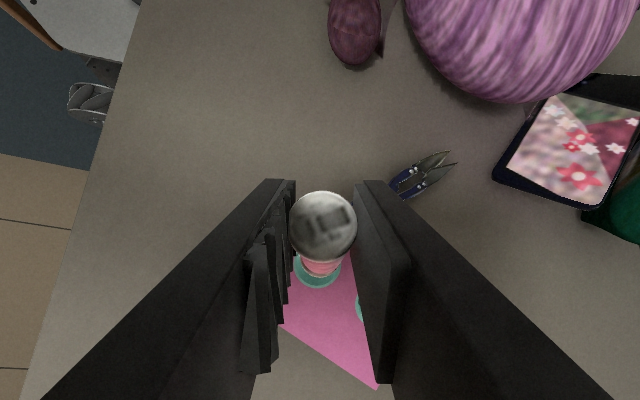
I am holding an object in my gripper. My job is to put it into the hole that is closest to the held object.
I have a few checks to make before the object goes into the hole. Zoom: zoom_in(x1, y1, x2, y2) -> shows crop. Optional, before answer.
zoom_in(210, 170, 440, 400)
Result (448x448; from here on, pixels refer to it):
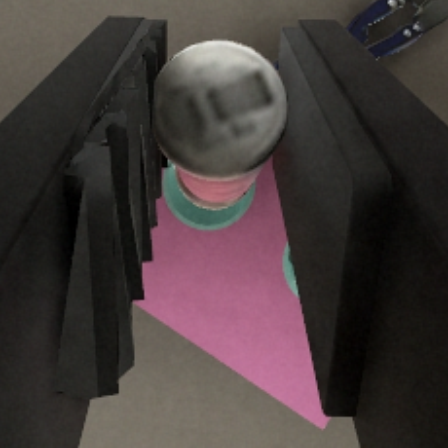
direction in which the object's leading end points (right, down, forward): [-0.01, 0.37, 0.93]
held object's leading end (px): (215, 166)
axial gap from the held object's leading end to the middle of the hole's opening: 6.0 mm
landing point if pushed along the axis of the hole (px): (216, 161)
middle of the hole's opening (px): (208, 182)
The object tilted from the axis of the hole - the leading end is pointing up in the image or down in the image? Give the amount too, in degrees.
22° down
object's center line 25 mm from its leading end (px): (216, 147)
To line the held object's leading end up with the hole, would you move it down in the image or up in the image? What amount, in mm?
5.8 mm down
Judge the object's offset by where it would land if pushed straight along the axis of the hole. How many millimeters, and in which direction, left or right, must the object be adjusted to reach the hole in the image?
2.2 mm, left
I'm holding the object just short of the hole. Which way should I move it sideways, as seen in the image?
Left.
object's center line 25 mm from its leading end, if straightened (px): (208, 194)
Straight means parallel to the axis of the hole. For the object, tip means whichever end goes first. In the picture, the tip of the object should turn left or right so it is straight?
right
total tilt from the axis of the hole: 22°
